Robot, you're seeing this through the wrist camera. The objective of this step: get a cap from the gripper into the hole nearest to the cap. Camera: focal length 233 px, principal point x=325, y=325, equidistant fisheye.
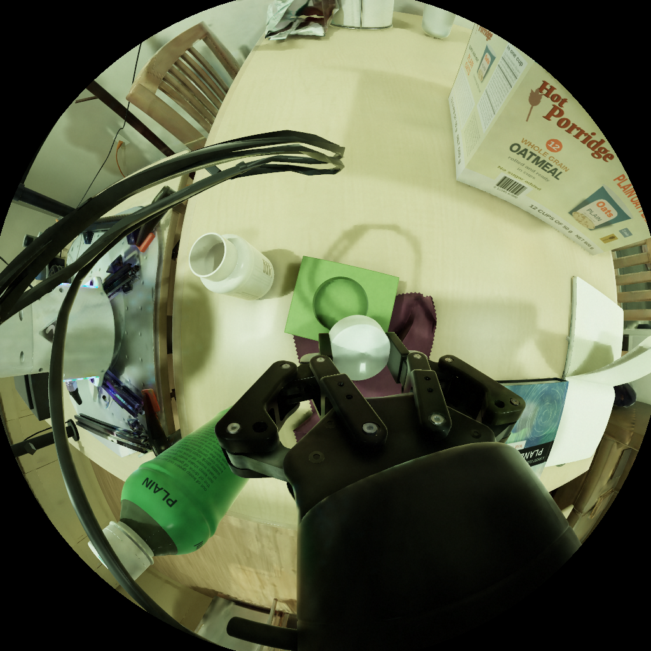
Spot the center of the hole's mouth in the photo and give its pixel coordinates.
x=340, y=304
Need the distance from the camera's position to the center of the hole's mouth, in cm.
19.9 cm
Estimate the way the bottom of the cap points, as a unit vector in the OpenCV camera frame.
[-0.04, -0.37, 0.93]
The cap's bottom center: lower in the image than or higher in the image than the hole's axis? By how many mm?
Lower, 31.2 mm
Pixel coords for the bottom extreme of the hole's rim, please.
x=340, y=332
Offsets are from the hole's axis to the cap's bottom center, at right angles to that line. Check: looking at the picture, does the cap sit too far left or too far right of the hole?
Too far right
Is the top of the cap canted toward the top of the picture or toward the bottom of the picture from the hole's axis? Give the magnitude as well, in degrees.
Down, 21.6 degrees
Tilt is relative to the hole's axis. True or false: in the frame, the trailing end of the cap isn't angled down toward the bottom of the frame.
False
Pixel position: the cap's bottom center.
x=355, y=342
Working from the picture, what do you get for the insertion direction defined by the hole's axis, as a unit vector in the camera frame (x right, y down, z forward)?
[0.09, 0.00, 1.00]
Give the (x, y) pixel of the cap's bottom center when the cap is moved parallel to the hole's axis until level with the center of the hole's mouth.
x=354, y=340
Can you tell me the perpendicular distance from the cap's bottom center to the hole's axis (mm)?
33.6 mm
